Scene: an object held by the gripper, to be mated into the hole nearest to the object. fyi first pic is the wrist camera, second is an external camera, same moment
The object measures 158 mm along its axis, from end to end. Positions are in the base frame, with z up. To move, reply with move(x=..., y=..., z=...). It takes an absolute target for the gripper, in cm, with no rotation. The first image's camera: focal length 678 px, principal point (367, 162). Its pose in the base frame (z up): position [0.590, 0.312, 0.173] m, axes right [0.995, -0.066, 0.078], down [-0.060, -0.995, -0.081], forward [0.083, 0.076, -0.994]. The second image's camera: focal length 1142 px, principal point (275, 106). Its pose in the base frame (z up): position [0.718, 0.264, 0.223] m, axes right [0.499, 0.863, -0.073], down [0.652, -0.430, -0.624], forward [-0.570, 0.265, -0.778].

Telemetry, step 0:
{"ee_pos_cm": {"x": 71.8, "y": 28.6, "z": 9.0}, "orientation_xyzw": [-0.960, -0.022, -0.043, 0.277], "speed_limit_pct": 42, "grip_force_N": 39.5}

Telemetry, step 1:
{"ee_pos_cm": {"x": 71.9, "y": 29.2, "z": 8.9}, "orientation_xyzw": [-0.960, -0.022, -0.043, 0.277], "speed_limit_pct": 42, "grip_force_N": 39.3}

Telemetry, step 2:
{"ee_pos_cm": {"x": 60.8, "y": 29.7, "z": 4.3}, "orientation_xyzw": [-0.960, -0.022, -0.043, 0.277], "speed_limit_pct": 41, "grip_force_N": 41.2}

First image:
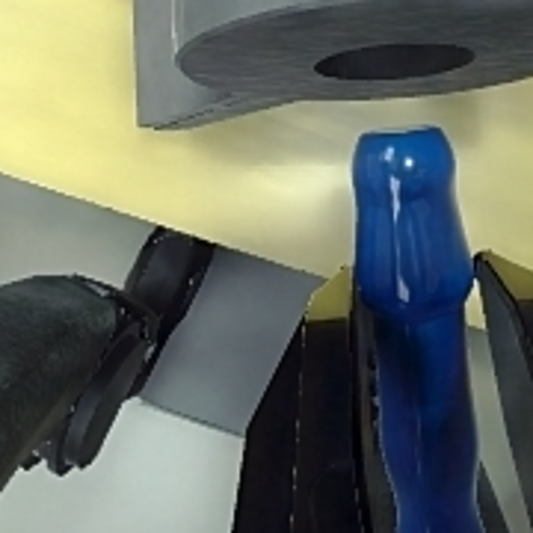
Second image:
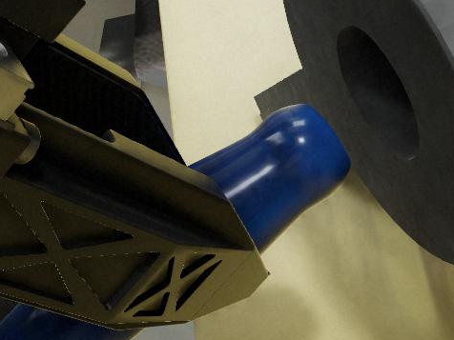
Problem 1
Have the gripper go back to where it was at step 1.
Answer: move(x=71.9, y=29.2, z=8.9)
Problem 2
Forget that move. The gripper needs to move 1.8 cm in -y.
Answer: move(x=60.8, y=27.9, z=4.3)
